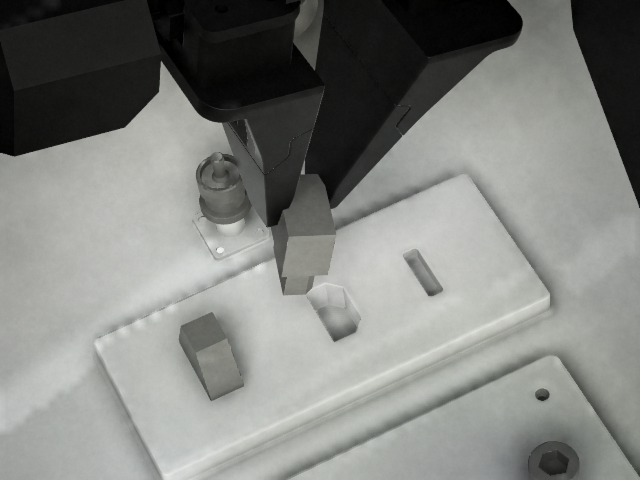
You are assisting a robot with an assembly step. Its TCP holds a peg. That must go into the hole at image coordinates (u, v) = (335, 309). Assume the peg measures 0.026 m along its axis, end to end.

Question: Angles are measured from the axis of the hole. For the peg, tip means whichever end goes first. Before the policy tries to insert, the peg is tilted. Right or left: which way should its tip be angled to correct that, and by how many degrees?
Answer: Right, 13 degrees
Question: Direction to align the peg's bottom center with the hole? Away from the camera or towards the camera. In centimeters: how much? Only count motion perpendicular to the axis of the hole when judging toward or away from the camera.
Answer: 0.47 cm away
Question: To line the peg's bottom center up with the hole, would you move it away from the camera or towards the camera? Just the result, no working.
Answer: Away
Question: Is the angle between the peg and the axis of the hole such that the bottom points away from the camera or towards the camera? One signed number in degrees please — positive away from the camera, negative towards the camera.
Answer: -4
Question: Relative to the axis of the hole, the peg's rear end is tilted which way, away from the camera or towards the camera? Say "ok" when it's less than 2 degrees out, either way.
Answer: Away
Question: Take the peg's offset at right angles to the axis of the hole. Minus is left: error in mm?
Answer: -9.6 mm
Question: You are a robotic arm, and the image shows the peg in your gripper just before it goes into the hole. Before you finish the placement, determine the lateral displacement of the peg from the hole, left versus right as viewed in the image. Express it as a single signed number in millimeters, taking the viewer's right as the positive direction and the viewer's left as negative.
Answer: -9.6 mm
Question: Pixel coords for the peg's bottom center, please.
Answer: (293,270)
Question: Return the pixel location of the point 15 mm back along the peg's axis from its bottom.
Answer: (300,233)
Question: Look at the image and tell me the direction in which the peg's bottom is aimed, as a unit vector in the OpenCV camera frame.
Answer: [-0.13, 0.66, 0.74]
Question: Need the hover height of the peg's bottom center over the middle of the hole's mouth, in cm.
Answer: 2.78
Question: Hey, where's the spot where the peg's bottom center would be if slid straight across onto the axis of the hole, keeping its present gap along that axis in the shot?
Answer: (327,250)
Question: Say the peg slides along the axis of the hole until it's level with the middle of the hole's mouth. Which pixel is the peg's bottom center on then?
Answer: (302,328)
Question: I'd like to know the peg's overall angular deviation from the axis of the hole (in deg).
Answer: 14
